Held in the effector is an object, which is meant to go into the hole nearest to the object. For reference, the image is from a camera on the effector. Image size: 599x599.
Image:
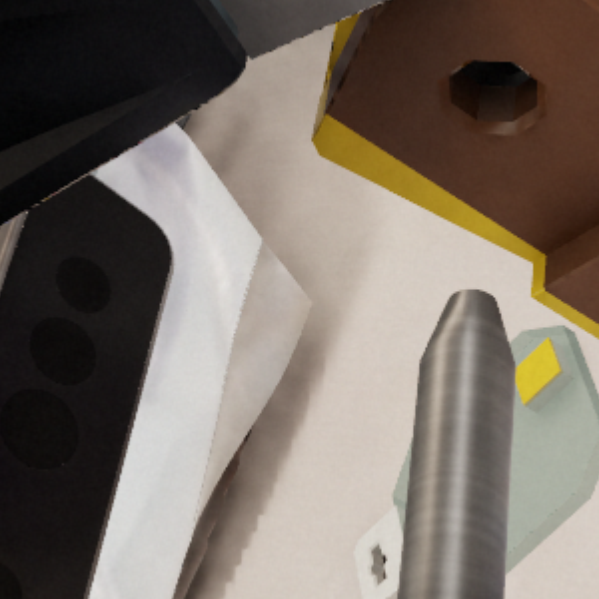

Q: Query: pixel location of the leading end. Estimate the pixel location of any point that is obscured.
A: [472, 300]

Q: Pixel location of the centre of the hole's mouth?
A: [492, 97]

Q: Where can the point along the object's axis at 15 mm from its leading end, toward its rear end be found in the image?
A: [459, 475]

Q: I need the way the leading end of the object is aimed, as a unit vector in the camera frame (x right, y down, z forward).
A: [-0.02, -0.76, 0.65]

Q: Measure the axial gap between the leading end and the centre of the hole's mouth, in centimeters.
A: 2.26

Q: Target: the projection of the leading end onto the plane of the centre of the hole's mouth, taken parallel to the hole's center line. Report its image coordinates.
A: [495, 82]

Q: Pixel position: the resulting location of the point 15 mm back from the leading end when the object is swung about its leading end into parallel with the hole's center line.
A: [454, 475]

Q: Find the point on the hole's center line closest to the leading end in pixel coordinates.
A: [469, 315]

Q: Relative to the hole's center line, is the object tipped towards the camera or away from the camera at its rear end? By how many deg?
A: 0.3° towards

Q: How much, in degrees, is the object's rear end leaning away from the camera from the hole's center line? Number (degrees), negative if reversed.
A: -0.3

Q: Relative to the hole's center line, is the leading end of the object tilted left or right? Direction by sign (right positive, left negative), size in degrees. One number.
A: -1.5

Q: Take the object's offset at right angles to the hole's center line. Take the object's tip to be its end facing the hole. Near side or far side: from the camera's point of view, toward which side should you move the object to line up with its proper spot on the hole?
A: Far side

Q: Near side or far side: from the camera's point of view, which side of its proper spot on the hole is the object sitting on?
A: Near side

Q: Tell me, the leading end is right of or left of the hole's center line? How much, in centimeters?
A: 0.01 cm right

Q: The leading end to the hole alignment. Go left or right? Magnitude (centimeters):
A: 0.01 cm left
